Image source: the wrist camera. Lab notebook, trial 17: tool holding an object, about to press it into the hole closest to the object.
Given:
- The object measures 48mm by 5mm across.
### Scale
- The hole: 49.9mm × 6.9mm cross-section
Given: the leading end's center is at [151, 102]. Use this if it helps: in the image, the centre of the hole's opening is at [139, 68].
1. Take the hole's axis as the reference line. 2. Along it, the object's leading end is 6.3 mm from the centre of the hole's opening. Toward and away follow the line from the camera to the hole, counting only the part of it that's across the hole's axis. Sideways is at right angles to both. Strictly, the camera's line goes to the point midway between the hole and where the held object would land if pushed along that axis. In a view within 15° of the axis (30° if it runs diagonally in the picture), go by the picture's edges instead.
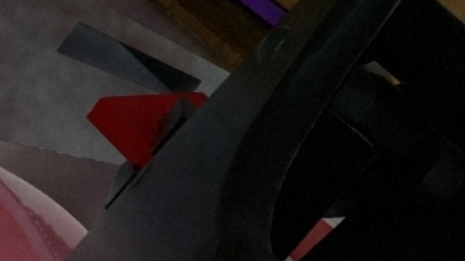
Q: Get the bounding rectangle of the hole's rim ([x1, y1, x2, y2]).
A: [55, 21, 202, 103]
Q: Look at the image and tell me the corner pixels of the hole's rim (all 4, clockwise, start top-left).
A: [78, 21], [202, 80], [184, 103], [55, 51]
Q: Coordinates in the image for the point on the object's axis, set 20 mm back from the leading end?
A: [220, 168]
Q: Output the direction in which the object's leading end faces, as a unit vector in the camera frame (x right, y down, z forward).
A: [-0.71, -0.62, 0.32]
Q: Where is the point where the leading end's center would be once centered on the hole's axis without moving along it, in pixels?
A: [157, 86]
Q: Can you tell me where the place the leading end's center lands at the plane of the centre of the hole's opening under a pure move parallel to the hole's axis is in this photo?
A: [133, 84]
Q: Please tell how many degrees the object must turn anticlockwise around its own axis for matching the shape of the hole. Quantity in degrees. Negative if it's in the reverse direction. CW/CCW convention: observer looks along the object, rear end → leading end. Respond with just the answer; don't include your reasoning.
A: -7
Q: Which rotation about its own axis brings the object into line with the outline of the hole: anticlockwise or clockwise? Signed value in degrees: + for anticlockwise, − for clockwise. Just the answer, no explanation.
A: -7
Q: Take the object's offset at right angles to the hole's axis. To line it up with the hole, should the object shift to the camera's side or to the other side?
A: the camera's side
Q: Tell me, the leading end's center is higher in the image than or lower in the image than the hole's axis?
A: Lower
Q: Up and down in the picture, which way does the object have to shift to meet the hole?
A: Up
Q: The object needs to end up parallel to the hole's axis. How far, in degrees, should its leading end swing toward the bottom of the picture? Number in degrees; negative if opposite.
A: 0
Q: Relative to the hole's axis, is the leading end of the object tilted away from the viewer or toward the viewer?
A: Toward
